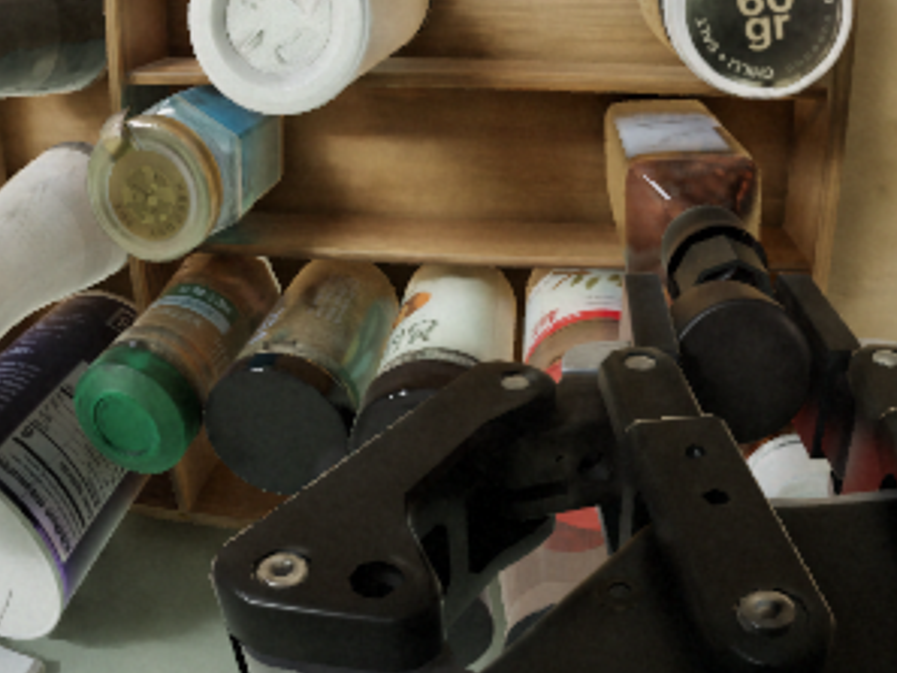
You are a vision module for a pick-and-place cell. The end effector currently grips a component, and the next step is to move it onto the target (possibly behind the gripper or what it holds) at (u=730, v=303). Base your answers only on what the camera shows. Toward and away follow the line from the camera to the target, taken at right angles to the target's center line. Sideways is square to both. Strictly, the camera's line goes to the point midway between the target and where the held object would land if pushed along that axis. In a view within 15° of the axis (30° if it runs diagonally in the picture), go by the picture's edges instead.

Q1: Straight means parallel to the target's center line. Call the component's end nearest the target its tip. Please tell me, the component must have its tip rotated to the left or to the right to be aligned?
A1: To the right.

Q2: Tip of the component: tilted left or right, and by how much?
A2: Left by 5°

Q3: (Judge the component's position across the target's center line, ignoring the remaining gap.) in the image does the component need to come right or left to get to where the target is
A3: right

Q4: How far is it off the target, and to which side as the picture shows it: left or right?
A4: 6 mm to the left

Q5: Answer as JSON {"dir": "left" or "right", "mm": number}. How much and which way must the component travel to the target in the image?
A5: {"dir": "right", "mm": 6}

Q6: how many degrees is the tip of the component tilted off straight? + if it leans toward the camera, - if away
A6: -12°

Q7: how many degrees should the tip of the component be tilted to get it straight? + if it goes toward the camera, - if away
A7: +12°

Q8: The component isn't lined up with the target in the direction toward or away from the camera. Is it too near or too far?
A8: Too near

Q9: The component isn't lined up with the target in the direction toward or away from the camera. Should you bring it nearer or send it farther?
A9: Farther

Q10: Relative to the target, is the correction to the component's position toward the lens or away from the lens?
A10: Away from the lens
